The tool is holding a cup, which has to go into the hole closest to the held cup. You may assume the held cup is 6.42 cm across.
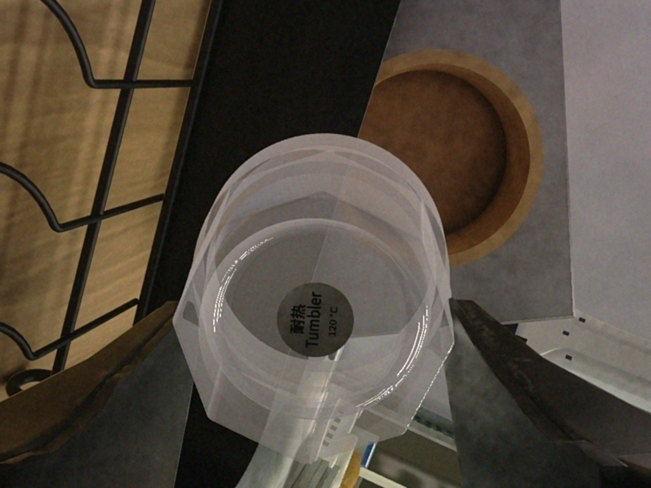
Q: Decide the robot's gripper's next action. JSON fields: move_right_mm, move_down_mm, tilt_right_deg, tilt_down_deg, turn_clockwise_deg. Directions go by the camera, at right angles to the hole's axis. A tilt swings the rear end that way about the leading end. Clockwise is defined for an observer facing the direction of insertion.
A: {"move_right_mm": 34.9, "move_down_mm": -21.1, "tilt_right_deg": -1, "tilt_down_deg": 1, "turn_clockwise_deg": 0}
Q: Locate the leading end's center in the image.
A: [323, 255]
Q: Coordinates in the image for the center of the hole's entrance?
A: [432, 162]
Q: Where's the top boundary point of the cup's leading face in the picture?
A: [323, 133]
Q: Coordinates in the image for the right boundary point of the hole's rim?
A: [529, 162]
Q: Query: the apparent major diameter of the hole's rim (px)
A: 196
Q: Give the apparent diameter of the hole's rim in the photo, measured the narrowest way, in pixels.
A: 190
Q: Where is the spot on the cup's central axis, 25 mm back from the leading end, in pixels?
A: [321, 274]
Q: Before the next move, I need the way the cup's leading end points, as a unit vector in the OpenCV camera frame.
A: [0.02, -0.16, 0.99]
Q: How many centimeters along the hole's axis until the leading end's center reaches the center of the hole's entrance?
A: Can't tell exactly when looking along the axis: probably 3.70 to 6.40 cm. A look from the side would settle it.
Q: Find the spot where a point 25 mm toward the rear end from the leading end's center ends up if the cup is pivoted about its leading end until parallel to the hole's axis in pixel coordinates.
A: [320, 276]
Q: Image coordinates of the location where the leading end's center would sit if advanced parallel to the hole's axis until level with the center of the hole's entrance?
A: [329, 223]
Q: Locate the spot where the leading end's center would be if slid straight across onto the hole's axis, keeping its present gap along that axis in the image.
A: [458, 176]
